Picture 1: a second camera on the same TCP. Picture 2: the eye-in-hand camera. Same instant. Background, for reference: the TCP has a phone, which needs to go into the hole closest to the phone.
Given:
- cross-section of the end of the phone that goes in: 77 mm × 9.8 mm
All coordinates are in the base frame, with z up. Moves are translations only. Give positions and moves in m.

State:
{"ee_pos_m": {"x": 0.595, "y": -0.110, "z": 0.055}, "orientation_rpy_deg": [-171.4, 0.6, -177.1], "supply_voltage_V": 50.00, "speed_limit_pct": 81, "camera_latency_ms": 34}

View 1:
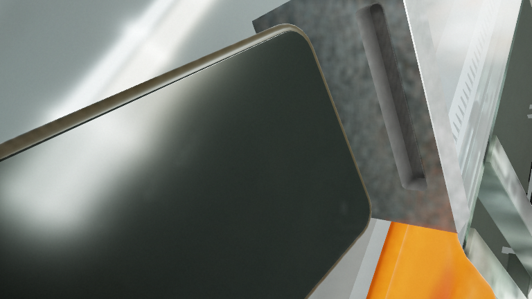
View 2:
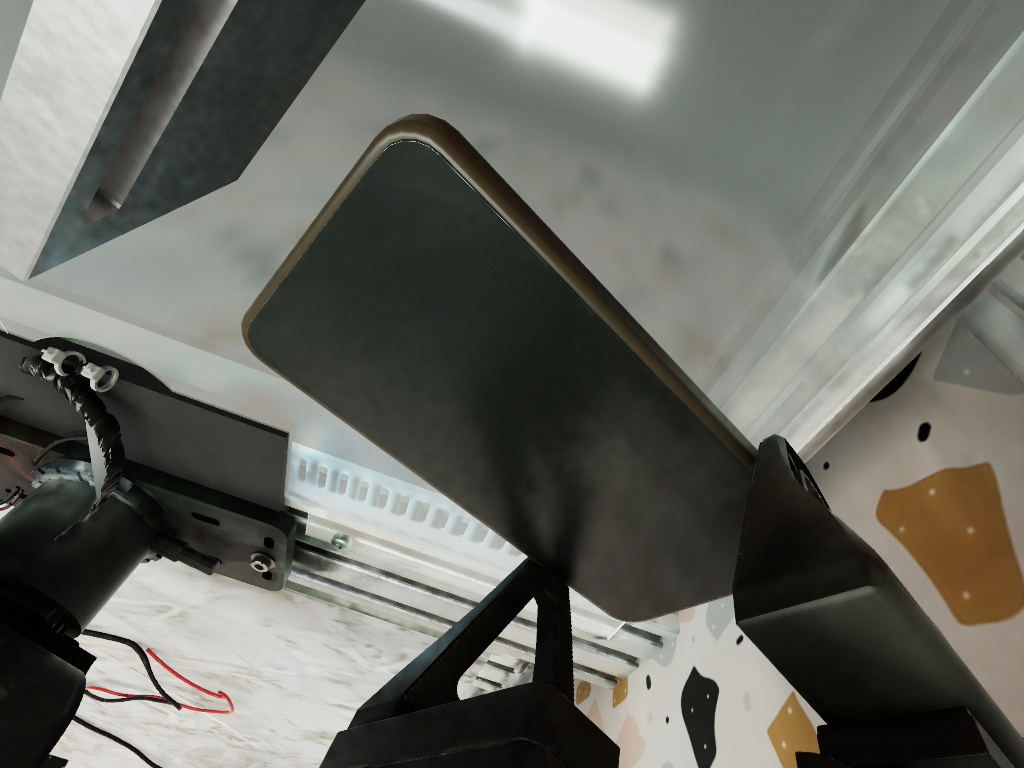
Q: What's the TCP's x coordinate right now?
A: 0.595

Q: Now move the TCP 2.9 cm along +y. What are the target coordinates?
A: {"x": 0.595, "y": -0.081, "z": 0.055}
